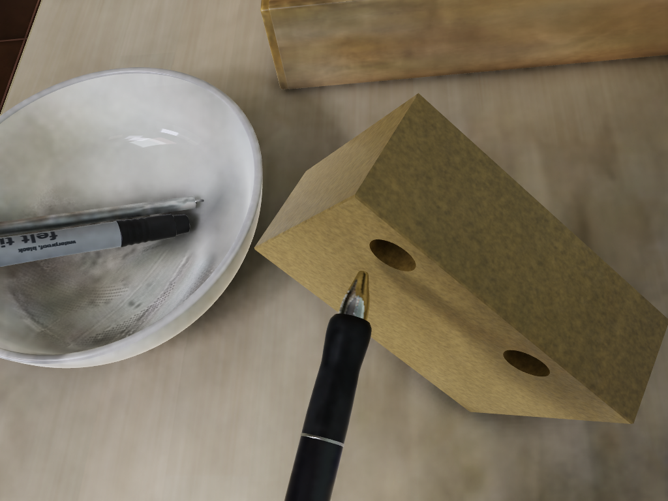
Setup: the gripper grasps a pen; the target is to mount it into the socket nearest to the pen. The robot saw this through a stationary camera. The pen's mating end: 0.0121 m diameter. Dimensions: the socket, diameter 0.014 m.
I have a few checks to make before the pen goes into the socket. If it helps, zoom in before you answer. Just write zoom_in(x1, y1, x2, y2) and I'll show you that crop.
zoom_in(200, 170, 480, 450)
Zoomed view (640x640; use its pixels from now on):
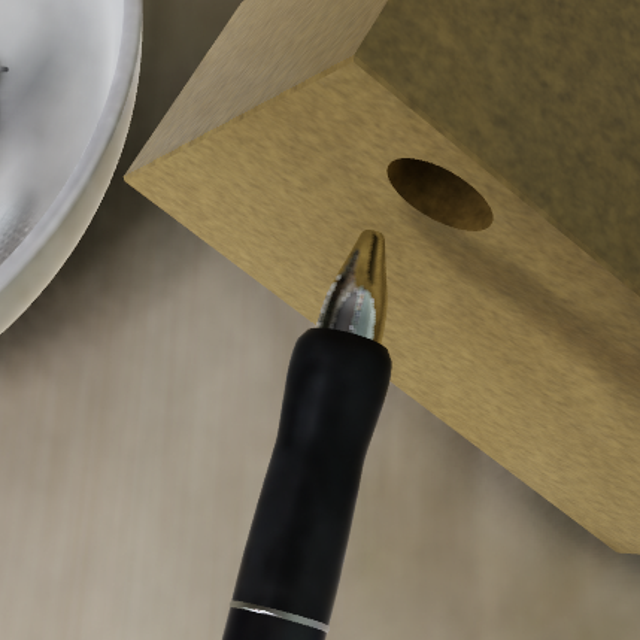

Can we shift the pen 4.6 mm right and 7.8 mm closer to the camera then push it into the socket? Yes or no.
No. Swing the pen's tail end 15.6° left and 4.6° closer to the camera, pivoting on its leading end. Then make that move, and slide it straight in.
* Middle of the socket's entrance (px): (439, 195)
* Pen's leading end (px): (373, 233)
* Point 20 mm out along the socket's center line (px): (360, 333)
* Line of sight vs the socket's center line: 65.0°
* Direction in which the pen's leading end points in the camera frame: [0.24, -0.92, 0.32]
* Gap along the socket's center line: 5.3 mm
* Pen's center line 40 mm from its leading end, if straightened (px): (207, 518)
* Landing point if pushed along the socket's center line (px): (393, 199)
